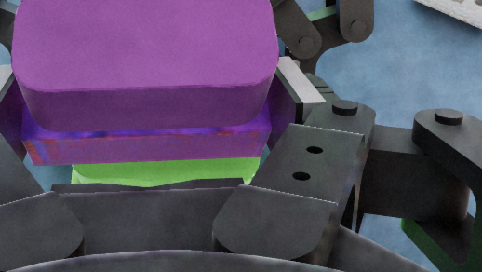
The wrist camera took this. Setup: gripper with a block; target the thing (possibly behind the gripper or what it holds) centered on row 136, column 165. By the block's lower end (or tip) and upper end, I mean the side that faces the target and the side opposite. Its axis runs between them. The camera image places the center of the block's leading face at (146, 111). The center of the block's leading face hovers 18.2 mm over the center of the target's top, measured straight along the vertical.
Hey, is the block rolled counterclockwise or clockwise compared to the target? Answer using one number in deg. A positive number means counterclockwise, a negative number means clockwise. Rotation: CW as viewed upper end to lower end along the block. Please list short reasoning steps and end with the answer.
Across its lower end, its midline runs from (36, 114) to (255, 107)
Matched to the target, that would run from (36, 107) to (256, 115)
So it's rolled about 4° counterclockwise
So: 4

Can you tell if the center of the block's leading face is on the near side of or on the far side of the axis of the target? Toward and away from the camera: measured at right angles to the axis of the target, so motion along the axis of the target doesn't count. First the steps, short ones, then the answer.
Lower end at (146, 111), target at (165, 136)
Gap along the axis ≈ 18.2 mm
Pushed straight on, it lands at (147, 130)
Its miss has a component of 5.9 px to the far side
Scale that way ≈ 2.99 px/mm
Offset = 5.9 / 2.99 = 2.0 mm
So: far side

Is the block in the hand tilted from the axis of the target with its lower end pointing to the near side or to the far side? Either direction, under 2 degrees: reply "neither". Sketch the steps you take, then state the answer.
If it were straight, the block would be seen about 20° from end-on
It's seen about 26° from end-on
Its upper end leans 26 - 20 = 6° to the far side, so its lower end points to the near side
So: near side
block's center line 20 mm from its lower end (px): (145, 78)
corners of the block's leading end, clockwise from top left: (39, 67), (249, 61), (262, 158), (32, 166)
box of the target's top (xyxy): [70, 92, 260, 184]
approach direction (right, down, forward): [-0.02, 0.39, 0.92]
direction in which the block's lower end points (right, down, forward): [-0.02, 0.48, 0.88]
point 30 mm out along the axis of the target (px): (167, 103)
